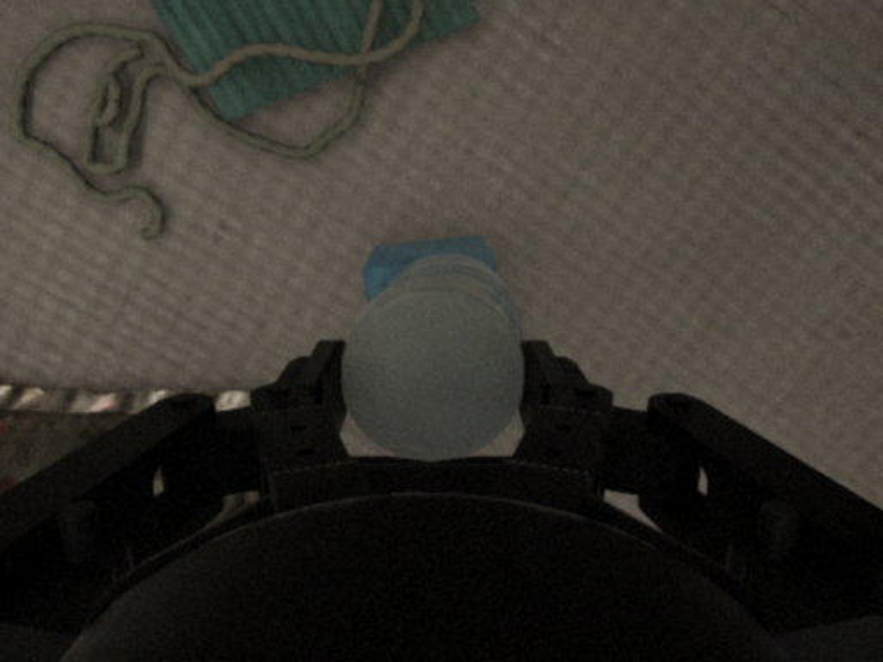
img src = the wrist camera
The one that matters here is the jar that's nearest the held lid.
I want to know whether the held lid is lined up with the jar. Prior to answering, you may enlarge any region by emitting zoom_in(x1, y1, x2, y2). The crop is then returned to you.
zoom_in(290, 170, 570, 450)
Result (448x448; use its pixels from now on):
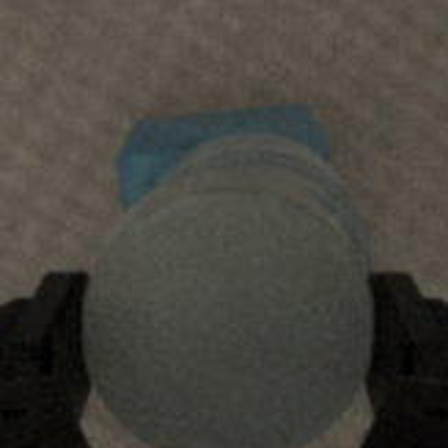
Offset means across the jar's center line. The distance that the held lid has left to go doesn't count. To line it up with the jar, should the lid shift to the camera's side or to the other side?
the other side
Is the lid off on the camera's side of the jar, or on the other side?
the camera's side
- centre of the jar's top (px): [256, 290]
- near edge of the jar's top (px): [248, 177]
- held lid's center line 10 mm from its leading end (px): [228, 318]
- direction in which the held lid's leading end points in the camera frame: [-0.02, -0.28, 0.96]
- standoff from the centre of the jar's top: 12 mm
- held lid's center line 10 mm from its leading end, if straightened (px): [228, 318]
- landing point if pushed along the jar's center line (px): [227, 280]
